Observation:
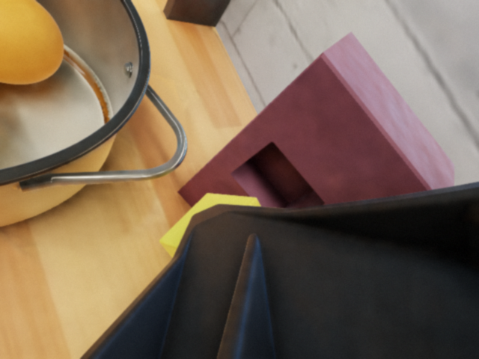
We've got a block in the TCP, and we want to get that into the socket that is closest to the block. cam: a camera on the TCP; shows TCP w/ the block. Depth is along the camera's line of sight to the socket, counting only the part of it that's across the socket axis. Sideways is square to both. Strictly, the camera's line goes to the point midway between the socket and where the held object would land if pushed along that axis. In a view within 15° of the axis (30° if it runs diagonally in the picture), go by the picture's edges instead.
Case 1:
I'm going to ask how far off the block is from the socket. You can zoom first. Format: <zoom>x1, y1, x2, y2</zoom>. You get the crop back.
<zoom>190, 100, 380, 290</zoom>
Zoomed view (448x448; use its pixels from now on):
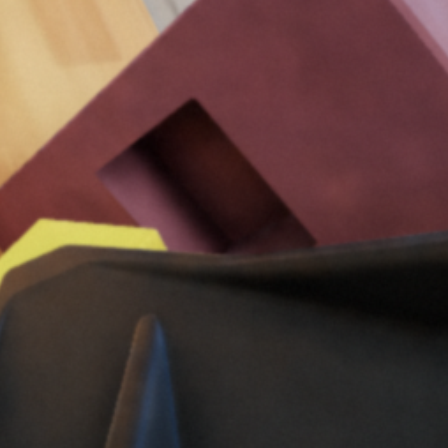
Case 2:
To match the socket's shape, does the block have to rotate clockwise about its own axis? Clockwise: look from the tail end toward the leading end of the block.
No
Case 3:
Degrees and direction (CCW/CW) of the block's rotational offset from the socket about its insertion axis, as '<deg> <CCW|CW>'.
24 CW
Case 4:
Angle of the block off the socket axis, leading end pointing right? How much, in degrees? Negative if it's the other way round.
1
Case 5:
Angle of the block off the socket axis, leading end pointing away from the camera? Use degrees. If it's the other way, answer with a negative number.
-7
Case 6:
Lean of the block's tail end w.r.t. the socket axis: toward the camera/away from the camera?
Away
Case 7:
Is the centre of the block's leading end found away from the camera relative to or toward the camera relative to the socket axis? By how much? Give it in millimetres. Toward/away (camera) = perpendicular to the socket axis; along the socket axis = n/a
Away, 7.8 mm
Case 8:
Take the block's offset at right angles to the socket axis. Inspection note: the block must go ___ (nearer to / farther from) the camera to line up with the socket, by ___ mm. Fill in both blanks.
Nearer to, 7.8 mm
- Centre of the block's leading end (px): (129, 285)
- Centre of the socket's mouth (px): (196, 205)
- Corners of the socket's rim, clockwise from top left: (93, 173), (193, 96), (319, 244), (197, 291)
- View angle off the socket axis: 47°
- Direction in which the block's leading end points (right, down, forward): [0.58, -0.61, 0.54]
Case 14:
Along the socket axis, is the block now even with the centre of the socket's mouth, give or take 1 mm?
No
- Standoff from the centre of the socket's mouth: 17.8 mm
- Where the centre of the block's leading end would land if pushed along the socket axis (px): (177, 226)
